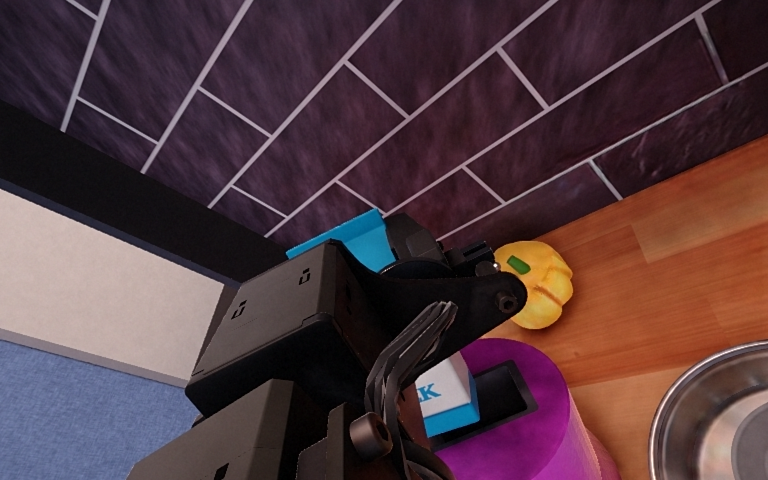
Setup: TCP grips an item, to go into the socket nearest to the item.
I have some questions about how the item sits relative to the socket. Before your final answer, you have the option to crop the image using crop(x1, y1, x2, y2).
crop(260, 140, 600, 480)
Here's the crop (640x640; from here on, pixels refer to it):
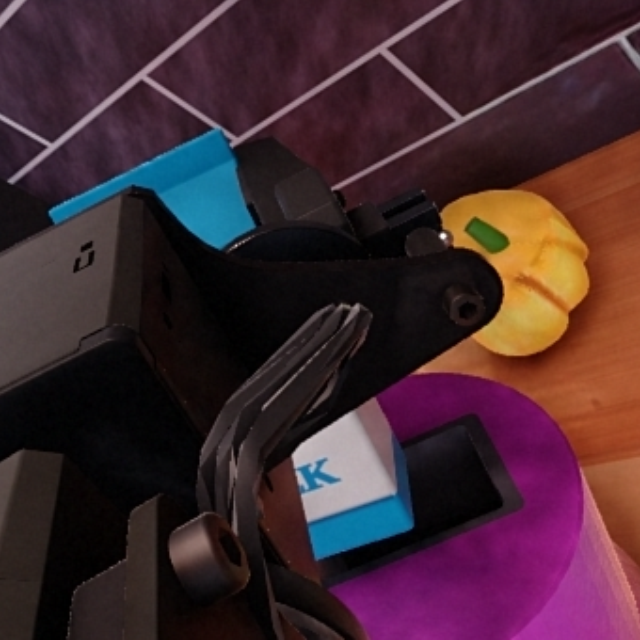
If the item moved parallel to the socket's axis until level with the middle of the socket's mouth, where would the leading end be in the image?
x=332, y=534
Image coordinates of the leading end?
x=324, y=520
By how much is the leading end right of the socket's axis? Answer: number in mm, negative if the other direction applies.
-17.2
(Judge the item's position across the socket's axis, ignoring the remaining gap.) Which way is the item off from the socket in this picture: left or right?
left
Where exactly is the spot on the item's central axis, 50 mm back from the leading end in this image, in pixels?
x=226, y=343
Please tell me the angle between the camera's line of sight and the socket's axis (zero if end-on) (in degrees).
43.7°
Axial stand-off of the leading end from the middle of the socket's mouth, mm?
5.0 mm
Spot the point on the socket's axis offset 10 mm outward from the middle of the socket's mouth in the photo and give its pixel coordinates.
x=379, y=469
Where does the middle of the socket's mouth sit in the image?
x=395, y=498
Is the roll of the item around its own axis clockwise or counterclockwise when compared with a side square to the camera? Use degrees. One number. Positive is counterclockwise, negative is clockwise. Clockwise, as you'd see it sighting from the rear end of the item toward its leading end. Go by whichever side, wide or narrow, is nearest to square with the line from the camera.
-20.8
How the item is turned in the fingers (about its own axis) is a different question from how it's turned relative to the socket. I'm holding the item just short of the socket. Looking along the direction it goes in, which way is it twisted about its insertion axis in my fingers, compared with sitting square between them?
Clockwise
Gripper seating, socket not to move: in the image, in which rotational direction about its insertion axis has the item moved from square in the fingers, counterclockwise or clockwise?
Clockwise
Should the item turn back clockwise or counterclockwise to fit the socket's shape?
counterclockwise
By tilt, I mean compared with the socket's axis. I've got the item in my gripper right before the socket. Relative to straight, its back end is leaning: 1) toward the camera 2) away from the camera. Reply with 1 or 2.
2
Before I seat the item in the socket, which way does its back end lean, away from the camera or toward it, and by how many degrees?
Away from the camera, by 10.5 degrees.
